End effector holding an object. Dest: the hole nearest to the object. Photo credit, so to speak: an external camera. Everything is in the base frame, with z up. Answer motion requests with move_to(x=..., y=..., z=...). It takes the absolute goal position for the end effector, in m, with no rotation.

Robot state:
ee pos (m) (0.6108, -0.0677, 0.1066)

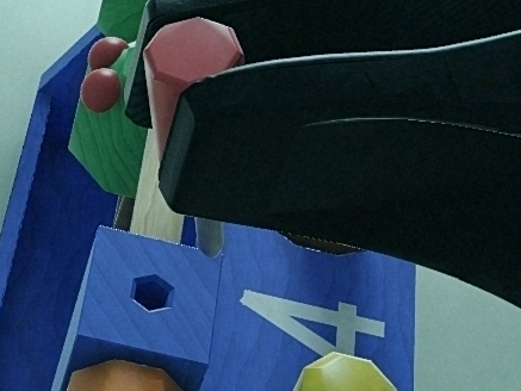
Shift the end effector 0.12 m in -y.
move_to(x=0.6108, y=-0.1877, z=0.1066)

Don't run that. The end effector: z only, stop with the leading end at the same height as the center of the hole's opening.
move_to(x=0.6108, y=-0.0677, z=0.0936)
